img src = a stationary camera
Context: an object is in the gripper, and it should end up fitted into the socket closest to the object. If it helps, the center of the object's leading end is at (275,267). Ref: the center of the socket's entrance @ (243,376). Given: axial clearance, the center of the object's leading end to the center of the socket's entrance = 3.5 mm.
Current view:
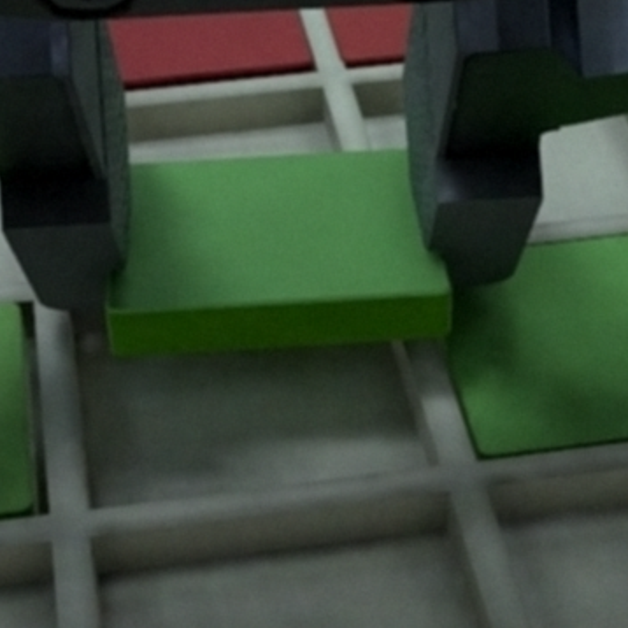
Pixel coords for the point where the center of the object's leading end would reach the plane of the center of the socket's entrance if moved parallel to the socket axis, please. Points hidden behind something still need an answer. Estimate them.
(278,303)

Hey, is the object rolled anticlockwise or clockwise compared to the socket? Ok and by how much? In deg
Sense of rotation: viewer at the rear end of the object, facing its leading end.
5 degrees clockwise

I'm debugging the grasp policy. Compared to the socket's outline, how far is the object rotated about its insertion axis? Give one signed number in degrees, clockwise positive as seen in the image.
5°

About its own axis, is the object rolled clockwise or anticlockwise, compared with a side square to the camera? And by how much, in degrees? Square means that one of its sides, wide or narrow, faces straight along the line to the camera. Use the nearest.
0 degrees

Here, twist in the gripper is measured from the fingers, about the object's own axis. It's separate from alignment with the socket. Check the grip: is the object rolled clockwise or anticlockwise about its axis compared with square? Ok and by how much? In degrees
0 degrees

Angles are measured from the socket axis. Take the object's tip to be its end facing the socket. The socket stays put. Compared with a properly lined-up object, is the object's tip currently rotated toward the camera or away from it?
The tip is rotated 7° toward the camera.

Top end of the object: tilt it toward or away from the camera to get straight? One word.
toward

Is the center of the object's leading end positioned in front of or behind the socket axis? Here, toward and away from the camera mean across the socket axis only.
Behind
